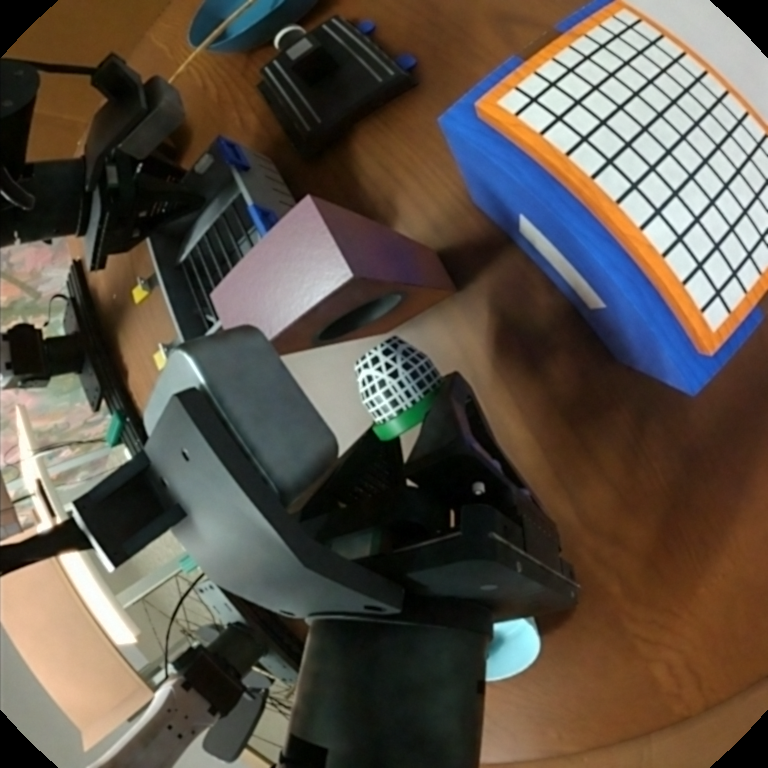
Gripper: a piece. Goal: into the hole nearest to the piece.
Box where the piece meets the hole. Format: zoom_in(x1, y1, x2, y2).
zoom_in(260, 240, 450, 430)
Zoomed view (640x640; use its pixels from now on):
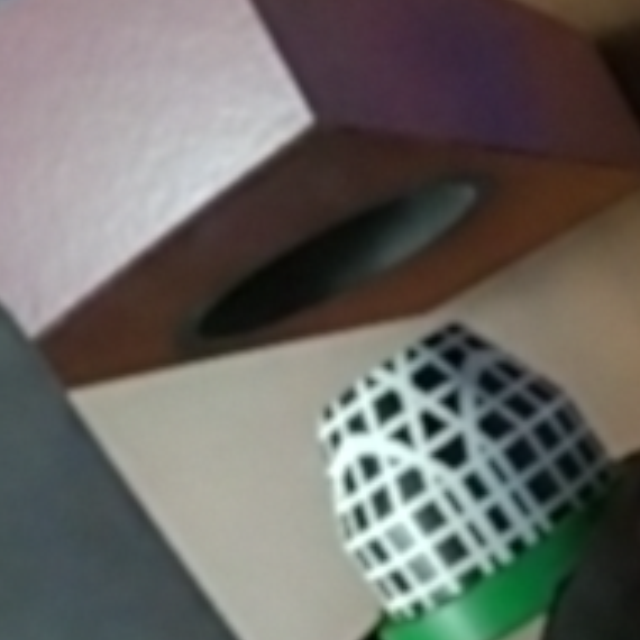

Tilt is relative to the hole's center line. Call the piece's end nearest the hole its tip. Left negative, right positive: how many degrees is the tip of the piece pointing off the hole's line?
-8°

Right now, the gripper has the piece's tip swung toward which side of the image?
Left

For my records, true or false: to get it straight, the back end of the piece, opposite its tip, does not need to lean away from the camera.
True

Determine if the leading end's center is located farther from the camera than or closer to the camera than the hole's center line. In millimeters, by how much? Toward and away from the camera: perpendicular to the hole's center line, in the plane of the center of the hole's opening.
Hard to tell from this view: probably between 4.0 mm closer and 6.0 mm farther. A closer look or another angle would help.

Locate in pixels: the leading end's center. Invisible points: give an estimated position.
(387, 369)

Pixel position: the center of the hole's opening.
(336, 264)

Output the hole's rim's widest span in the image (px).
310 px

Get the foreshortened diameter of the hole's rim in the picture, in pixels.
64 px

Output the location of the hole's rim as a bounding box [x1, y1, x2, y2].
[195, 184, 474, 339]

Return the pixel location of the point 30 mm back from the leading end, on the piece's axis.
(506, 541)

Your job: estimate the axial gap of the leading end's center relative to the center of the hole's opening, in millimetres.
16.6 mm

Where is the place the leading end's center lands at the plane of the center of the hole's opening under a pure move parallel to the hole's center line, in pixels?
(334, 269)

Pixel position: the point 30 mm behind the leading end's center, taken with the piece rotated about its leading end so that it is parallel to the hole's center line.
(483, 556)

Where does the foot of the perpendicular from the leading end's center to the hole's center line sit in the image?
(389, 366)
